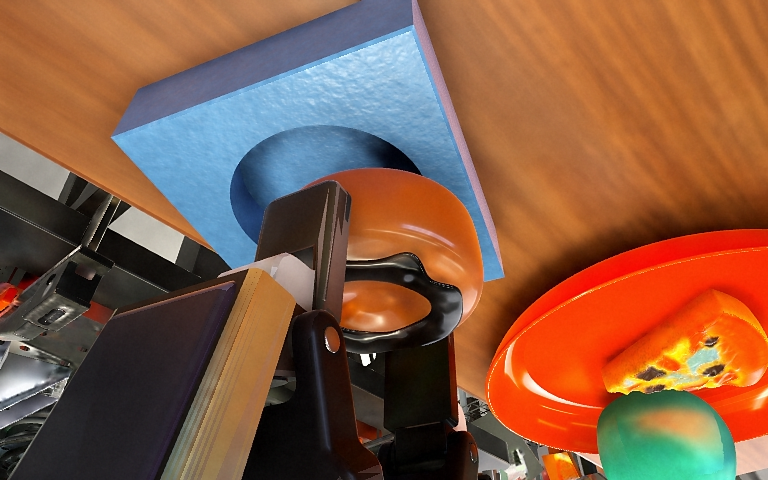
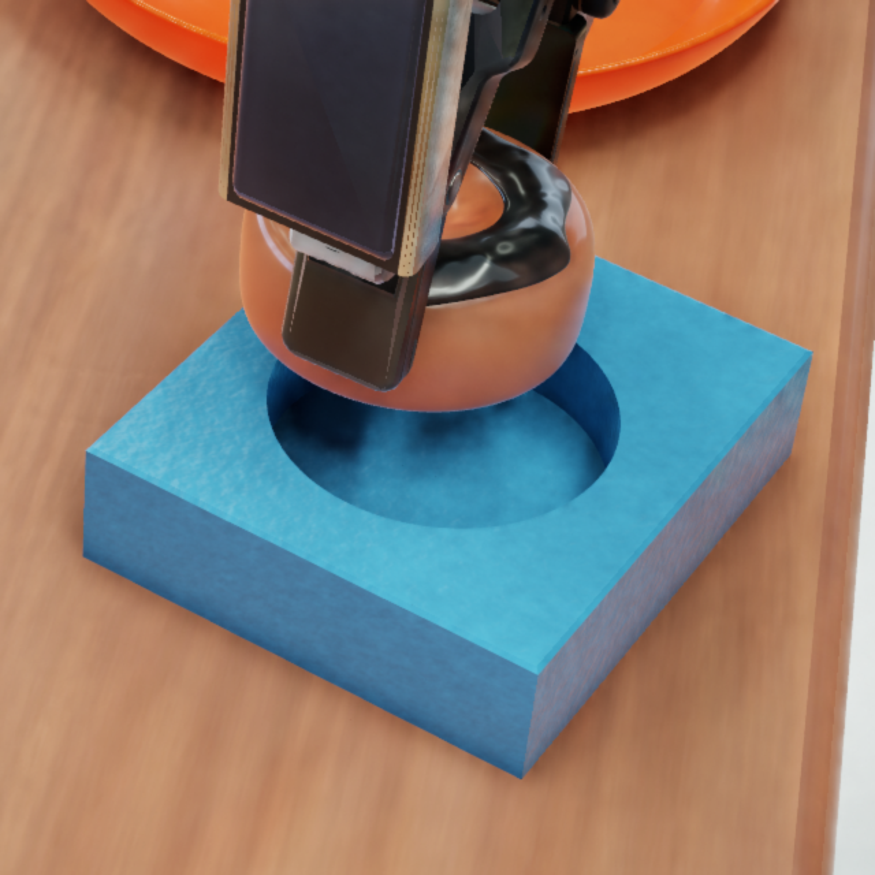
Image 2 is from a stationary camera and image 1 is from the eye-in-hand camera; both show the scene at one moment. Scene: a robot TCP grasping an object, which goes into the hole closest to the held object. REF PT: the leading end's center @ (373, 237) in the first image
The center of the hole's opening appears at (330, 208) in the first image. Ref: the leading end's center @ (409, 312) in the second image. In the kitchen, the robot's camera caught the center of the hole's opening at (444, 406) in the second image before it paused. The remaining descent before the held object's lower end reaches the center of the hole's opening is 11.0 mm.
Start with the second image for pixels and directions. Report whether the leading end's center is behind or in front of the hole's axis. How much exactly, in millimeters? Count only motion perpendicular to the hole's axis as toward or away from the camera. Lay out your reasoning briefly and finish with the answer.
The second image: leading end at (409, 312), hole at (444, 406)
The first image: leading end at (373, 237), hole at (330, 208)
Let g be the gap along the axis, d the offset away from the second image's camera, and s the offset to the right in the second image
s ≈ -7.9 mm
In the second image it looks 15.4 mm out along the axis: 0.76 g + 0.65 d + 0.01 s = 15.4
In the first image it looks 13.5 mm across the axis (right is positive): 0.83 d - 0.55 s = 13.5
Solving: g = 10.9 mm, d = 11.0 mm
Answer: 11.0 mm behind

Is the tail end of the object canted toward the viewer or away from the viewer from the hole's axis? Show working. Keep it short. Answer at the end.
If it were straight, the object would be seen about 51° from end-on
It's seen about 54° from end-on
Its tail end leans 54 - 51 = 3° away from the viewer, so its leading end points toward the viewer
Answer: away

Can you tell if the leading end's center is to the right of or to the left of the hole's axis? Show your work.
Leading end at (409, 312), hole at (444, 406)
Gap along the axis ≈ 11.0 mm
Pushed straight in, it lands at (404, 360)
Its miss has a component of 45.2 px to the left
Scale that way ≈ 5.76 px/mm
Offset = 45.2 / 5.76 = 7.8 mm
Answer: left

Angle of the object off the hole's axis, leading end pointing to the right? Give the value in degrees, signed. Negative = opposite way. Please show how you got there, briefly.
Leading end at (409, 312)
10 mm back along its center line: (416, 265)
If it were straight, that would be at (414, 267)
The difference has a component of 1.5 px to the right
At about 5.86 px/mm, that's 1.5 / 5.86 = 0.3 mm
Its tail end leans asin(0.3 / 10) = 2° that way, so its leading end points to the left
Answer: -2
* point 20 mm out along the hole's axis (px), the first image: (325, 256)
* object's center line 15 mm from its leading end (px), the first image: (374, 278)
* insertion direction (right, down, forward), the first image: [0.00, -0.73, 0.68]
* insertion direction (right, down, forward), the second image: [-0.09, 0.74, 0.66]
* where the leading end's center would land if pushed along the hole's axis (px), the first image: (374, 211)

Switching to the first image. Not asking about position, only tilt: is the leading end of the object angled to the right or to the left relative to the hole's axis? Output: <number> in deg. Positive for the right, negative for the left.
-2

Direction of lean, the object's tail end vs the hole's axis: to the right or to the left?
right

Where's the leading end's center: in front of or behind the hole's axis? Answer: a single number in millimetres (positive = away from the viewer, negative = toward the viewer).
0.3
